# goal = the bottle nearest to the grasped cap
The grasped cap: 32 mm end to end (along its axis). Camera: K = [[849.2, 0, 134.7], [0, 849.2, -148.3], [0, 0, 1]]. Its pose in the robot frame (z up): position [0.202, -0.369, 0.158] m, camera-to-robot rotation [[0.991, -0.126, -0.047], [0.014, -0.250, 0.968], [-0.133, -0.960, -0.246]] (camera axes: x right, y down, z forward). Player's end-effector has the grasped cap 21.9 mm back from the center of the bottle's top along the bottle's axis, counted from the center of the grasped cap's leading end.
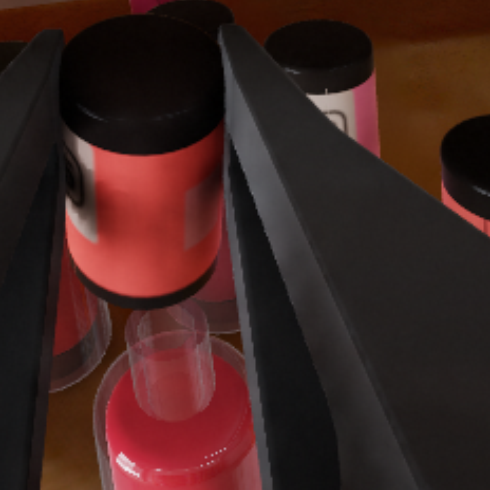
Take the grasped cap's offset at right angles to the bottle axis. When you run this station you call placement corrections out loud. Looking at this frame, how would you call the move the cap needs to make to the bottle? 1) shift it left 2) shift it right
2
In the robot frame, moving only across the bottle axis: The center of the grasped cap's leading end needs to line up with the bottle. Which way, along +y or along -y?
+y
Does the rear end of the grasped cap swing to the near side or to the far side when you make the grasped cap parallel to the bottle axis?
far side
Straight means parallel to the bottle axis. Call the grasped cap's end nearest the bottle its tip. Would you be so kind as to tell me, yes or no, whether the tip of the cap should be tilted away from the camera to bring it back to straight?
No
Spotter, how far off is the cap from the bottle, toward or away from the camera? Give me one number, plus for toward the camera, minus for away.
+7.4 mm
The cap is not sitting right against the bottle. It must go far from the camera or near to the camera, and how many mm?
Far from the camera, by 7.4 mm.
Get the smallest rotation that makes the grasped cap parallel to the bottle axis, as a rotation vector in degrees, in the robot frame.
[-9, -7, 0]
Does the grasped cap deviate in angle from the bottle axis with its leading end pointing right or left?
left
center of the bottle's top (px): (166, 326)
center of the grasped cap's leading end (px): (144, 242)
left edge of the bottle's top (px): (124, 334)
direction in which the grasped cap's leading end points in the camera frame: [0.01, 0.91, 0.41]
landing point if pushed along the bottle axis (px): (163, 366)
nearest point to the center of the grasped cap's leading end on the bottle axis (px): (147, 206)
